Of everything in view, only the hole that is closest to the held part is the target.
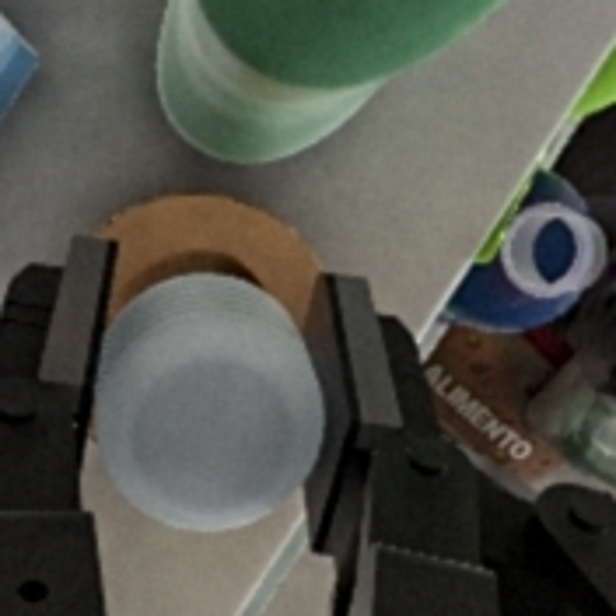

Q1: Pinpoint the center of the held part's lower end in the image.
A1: (202, 373)
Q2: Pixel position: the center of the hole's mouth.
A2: (196, 337)
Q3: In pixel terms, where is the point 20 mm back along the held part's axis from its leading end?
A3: (209, 426)
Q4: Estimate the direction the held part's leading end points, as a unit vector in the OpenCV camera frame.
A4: [-0.13, -0.22, 0.97]
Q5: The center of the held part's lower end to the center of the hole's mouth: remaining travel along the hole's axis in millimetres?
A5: Can't tell exactly from nearly end-on: roughly 24 to 46 mm. A look from the side would settle it.
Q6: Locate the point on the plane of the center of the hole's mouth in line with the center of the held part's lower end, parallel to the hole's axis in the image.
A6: (187, 344)
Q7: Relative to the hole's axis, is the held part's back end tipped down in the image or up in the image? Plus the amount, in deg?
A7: down, 12 degrees
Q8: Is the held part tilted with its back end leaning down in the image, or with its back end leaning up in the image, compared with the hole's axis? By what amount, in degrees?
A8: down, 12 degrees
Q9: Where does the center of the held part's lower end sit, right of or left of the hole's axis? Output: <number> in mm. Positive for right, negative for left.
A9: -1.6
